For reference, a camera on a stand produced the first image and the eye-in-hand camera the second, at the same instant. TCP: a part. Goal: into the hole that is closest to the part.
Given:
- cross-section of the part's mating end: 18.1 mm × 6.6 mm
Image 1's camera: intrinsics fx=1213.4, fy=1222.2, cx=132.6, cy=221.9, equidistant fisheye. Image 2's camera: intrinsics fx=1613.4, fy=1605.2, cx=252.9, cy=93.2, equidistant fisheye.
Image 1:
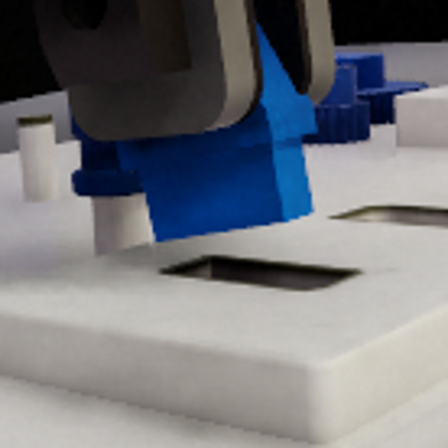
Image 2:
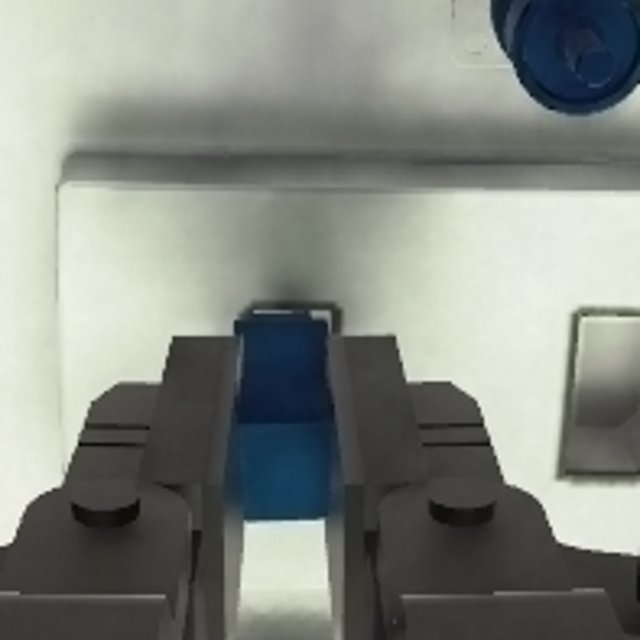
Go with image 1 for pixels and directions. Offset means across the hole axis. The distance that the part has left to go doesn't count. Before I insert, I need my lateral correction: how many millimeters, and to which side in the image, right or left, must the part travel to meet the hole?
2.4 mm, right
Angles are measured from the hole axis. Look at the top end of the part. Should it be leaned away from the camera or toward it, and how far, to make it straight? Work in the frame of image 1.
Toward the camera, 6 degrees
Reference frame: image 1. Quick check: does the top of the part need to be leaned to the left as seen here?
No.
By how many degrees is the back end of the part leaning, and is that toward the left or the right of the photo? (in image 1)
8°, toward the left.
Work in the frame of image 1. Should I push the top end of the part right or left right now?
Right
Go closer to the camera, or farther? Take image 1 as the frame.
Closer.
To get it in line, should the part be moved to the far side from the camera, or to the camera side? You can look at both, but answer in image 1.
To the camera side, 1.3 mm.
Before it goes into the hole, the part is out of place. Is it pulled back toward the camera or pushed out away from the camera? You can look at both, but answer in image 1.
Pushed out
